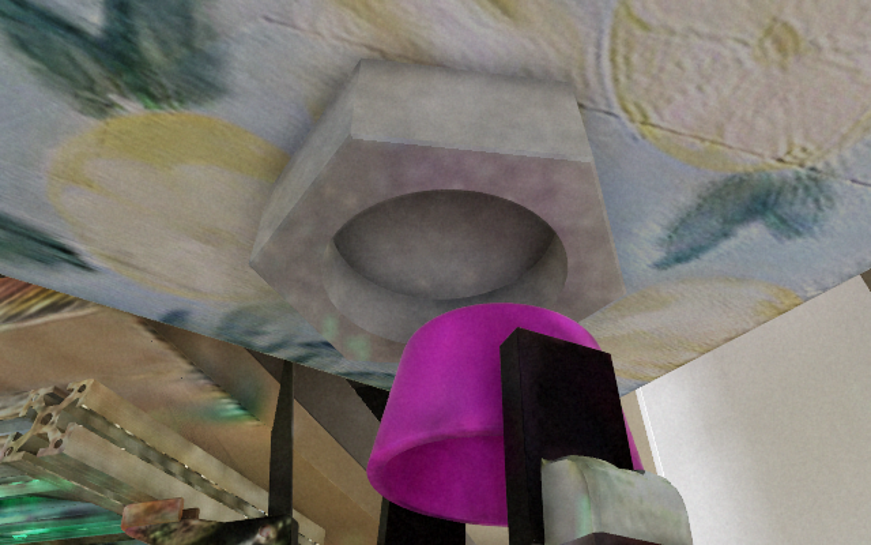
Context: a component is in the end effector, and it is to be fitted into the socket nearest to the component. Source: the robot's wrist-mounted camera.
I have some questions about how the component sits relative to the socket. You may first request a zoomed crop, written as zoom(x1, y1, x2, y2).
zoom(210, 0, 750, 540)
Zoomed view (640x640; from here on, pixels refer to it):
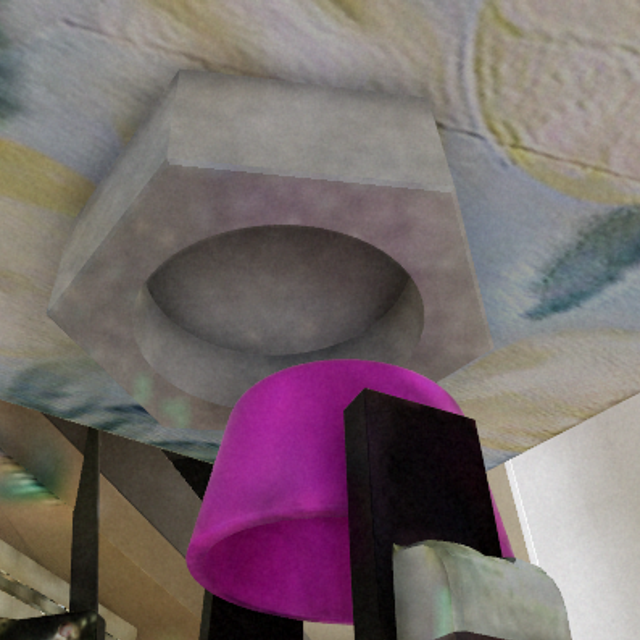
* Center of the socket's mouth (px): (278, 334)
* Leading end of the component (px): (344, 418)
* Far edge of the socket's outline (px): (287, 411)
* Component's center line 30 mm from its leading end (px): (346, 556)
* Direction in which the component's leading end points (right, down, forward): [0.06, -0.77, 0.64]
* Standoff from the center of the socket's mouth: 9.5 mm
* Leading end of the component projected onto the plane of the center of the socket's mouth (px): (341, 382)
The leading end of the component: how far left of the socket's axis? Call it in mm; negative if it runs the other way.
-12.8
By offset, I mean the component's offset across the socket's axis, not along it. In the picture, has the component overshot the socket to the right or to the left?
It has overshot to the right.
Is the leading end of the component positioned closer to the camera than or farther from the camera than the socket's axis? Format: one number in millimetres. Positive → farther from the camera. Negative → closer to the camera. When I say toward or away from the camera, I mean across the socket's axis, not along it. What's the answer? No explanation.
+18.7
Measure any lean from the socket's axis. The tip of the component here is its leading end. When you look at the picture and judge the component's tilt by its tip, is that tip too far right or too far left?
The tip is too far right.
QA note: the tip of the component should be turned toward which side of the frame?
Left
